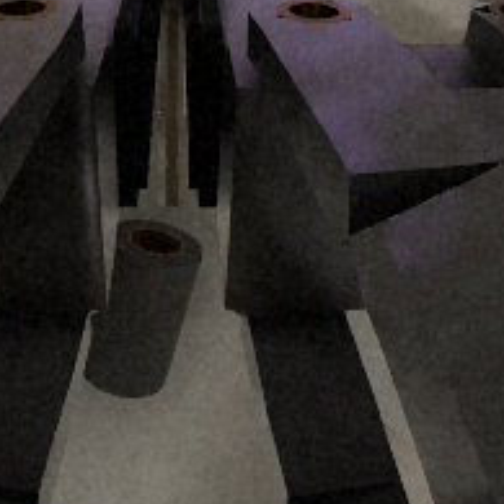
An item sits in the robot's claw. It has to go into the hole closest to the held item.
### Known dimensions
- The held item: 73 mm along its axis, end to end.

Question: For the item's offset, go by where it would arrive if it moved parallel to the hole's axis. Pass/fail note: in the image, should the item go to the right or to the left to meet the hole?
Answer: To the left
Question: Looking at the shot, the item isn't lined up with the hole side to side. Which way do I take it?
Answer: Left
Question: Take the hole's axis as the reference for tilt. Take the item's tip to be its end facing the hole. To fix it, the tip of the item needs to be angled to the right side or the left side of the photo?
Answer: It needs to be angled to the left side.
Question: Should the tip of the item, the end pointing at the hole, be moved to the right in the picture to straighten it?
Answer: No
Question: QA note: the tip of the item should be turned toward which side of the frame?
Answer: Left
